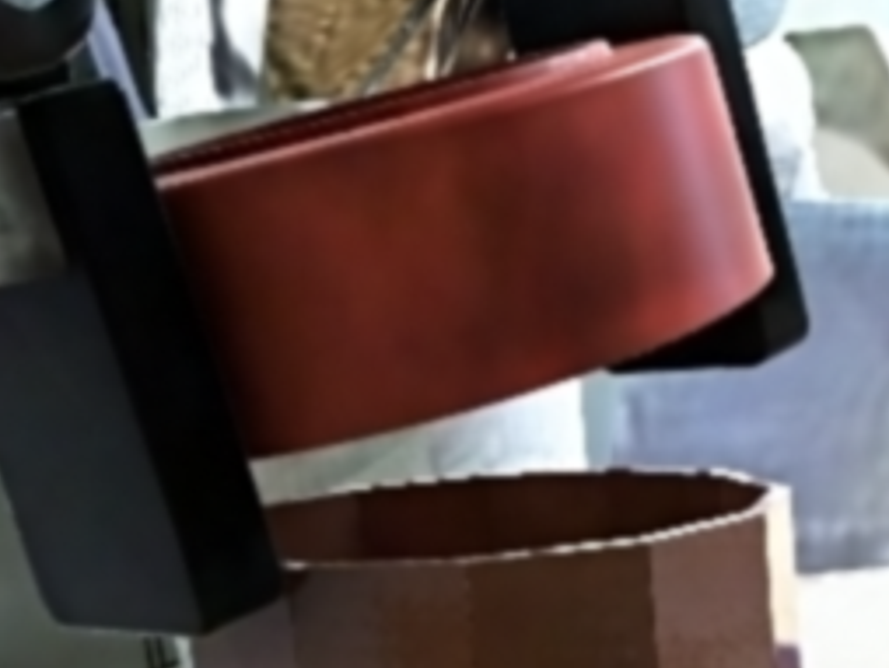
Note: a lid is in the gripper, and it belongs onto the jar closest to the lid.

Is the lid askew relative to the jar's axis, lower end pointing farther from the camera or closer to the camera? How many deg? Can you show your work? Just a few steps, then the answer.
If it were straight, the lid would be seen about 87° from end-on
It's seen about 81° from end-on
Its upper end leans 87 - 81 = 6° closer to the camera, so its lower end points farther from the camera
Answer: 6° farther
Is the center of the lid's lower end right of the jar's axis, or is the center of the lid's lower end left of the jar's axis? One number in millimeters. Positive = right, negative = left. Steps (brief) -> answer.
Lower end at (432, 355), jar at (479, 508)
Gap along the axis ≈ 12.5 mm
Pushed straight on, it lands at (445, 508)
Its miss has a component of 34.2 px left
Scale that way ≈ 12.37 px/mm
Offset = 34.2 / 12.37 = 2.8 mm
Answer: -2.8
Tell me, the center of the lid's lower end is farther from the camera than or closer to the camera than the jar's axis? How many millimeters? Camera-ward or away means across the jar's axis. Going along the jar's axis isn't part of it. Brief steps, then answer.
Lower end at (432, 355), jar at (479, 508)
Gap along the axis ≈ 12.5 mm
Pushed straight on, it lands at (445, 508)
Its miss has a component of 3.0 px farther from the camera
Scale that way ≈ 1.71 px/mm
Offset = 3.0 / 1.71 = 1.8 mm
Answer: 1.8 mm farther
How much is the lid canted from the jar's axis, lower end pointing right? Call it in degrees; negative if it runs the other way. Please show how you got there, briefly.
Lower end at (432, 355)
20 mm back along its center line: (365, 112)
If it were straight, that would be at (410, 105)
The difference has a component of 45.4 px left
At about 12.68 px/mm, that's 45.4 / 12.68 = 3.6 mm
Its upper end leans asin(3.6 / 20) = 10° that way, so its lower end points right
Answer: +10
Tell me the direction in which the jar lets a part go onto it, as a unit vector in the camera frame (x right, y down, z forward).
[0.08, 0.99, 0.10]
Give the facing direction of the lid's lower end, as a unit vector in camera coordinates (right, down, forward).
[0.25, 0.95, 0.21]
